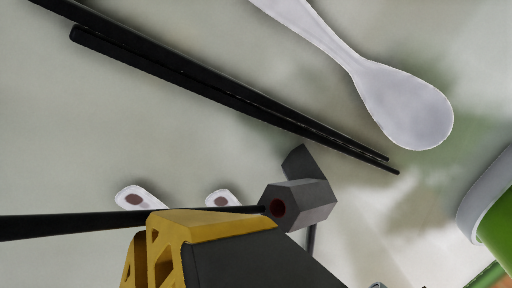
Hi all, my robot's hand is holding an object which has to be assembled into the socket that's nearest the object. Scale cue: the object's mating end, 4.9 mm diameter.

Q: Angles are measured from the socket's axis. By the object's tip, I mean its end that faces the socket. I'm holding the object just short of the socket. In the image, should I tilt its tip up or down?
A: Up

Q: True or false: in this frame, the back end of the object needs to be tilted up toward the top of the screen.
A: False

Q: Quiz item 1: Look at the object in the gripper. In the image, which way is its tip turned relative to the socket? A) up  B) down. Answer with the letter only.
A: B

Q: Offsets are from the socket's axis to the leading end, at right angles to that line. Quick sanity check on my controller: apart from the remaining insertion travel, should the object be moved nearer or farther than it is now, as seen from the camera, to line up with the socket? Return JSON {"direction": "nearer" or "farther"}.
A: {"direction": "nearer"}
